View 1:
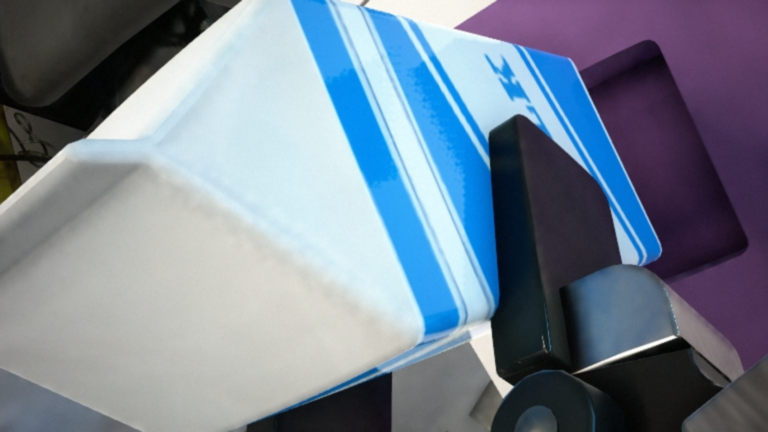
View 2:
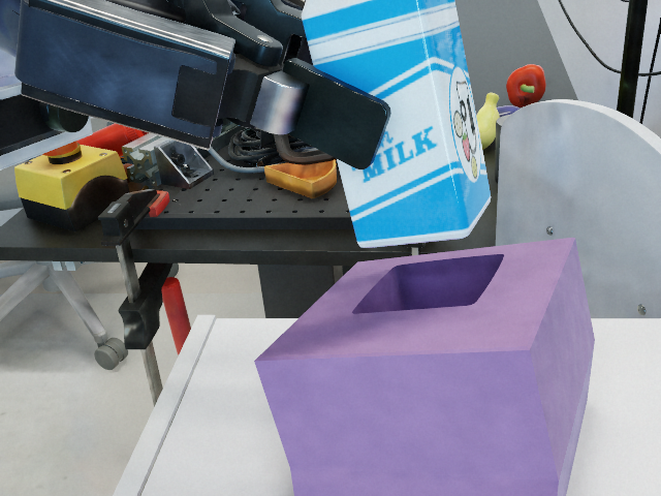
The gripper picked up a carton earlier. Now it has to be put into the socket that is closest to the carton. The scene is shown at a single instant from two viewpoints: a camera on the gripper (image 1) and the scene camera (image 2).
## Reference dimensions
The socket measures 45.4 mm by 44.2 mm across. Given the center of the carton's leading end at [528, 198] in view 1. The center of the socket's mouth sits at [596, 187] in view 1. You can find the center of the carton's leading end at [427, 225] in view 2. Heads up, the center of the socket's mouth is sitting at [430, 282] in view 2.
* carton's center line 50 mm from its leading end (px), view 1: [370, 215]
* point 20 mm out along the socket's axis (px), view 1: [557, 195]
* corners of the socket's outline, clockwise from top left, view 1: [466, 132], [652, 31], [754, 254], [547, 327]
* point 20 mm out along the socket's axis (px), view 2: [416, 229]
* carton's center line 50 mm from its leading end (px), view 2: [396, 82]
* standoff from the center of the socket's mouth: 19 mm
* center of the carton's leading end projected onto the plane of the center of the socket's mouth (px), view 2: [439, 275]
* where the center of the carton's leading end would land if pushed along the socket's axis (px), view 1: [568, 190]
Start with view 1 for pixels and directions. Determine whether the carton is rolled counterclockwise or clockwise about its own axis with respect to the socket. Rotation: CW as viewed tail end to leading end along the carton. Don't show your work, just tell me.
counterclockwise
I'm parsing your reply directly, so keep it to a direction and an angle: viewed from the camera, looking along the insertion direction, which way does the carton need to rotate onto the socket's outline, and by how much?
clockwise 2.4°
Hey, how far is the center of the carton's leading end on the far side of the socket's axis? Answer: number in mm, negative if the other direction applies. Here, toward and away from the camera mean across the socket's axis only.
6
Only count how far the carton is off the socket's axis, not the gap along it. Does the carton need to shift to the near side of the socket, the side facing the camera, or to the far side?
near
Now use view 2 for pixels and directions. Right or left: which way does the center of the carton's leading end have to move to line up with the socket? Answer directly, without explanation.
left
